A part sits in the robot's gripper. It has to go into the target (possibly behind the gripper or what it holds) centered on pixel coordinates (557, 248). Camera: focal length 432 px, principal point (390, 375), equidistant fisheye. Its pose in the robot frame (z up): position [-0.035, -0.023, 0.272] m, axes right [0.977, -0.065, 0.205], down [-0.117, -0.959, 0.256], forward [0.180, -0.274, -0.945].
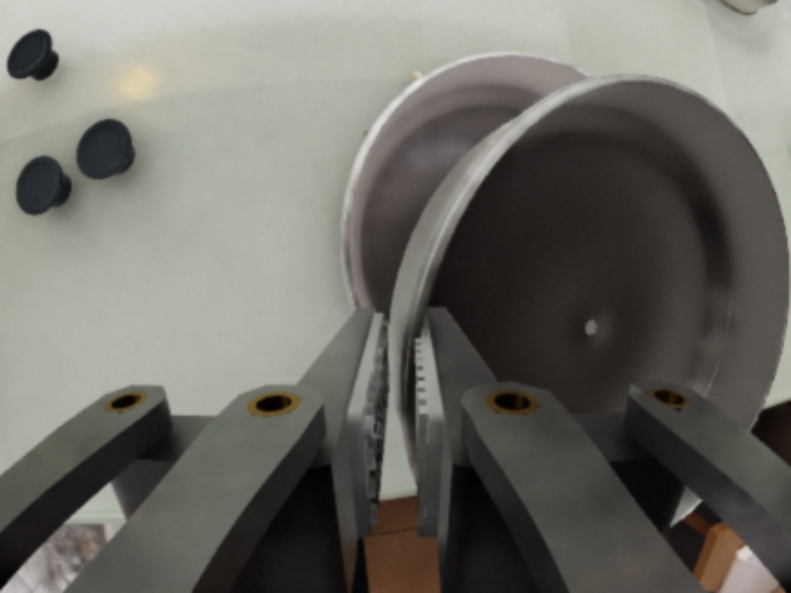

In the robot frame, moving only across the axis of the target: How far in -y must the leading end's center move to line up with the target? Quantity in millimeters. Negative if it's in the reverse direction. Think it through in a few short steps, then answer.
Move down in the image ≈ -26.2 mm, along [-0.14, -0.99, 0.00]
Move away from the camera ≈ -7.7 mm, along [0.99, -0.14, 0.00]
y: -26.2 × -0.99 + -7.7 × -0.14 = 27.0 mm
Answer: -27.0

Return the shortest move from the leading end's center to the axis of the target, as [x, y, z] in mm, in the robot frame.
[-4.0, 27.0, 0.0]

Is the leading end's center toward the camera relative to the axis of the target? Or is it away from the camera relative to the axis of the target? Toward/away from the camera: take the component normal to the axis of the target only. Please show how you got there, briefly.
Leading end at (588, 326), target at (557, 248)
Gap along the axis ≈ 14.2 mm
Pushed straight in, it lands at (566, 320)
Its miss has a component of 16.7 px away from the camera
Scale that way ≈ 2.16 px/mm
Offset = 16.7 / 2.16 = 7.7 mm
Answer: away

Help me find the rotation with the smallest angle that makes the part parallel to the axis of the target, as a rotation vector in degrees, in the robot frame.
[-6, -1, 0]

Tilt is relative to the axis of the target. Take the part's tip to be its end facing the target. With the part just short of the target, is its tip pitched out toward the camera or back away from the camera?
Out toward the camera

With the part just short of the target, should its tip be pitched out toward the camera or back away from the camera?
Back away from the camera

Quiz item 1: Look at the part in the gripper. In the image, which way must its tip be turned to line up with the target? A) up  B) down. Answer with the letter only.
B

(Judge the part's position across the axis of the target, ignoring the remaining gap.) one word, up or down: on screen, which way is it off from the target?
down

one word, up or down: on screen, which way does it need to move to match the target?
up

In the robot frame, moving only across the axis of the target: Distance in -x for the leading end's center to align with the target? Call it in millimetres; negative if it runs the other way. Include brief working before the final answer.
Move down in the image ≈ -26.2 mm, along [-0.14, -0.99, 0.00]
Move away from the camera ≈ -7.7 mm, along [0.99, -0.14, 0.00]
x: -26.2 × -0.14 + -7.7 × 0.99 = -4.0 mm
Answer: 4.0

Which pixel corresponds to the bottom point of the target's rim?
(530, 442)

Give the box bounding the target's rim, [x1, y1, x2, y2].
[351, 57, 686, 442]

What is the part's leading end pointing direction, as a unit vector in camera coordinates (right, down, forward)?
[-0.22, -0.36, 0.91]

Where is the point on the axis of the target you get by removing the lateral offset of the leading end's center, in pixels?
(579, 249)
